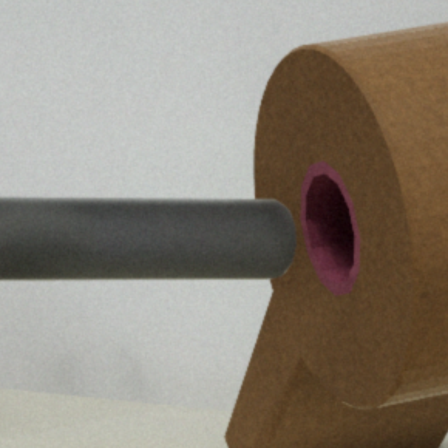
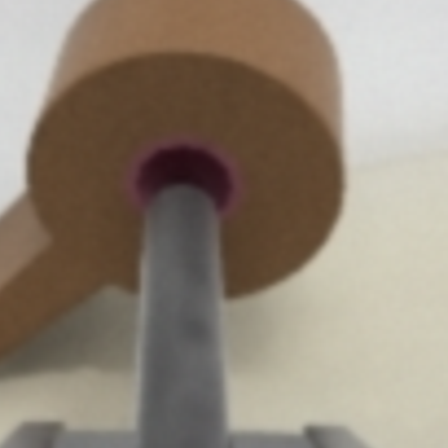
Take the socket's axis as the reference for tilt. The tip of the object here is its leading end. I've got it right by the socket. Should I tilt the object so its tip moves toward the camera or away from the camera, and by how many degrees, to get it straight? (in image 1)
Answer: Tip toward the camera, 7°
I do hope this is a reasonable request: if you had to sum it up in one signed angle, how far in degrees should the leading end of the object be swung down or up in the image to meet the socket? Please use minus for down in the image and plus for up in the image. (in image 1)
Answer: +9°
